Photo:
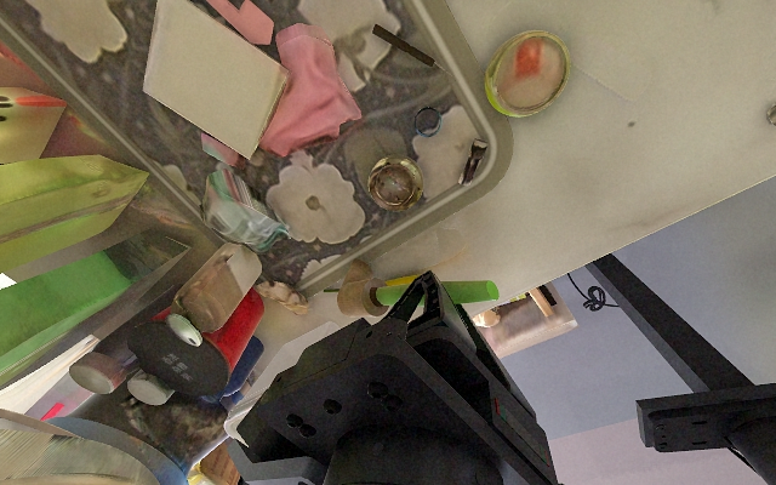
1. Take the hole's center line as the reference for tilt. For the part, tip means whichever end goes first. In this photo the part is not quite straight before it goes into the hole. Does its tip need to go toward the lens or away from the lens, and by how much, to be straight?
Toward the lens, 7°
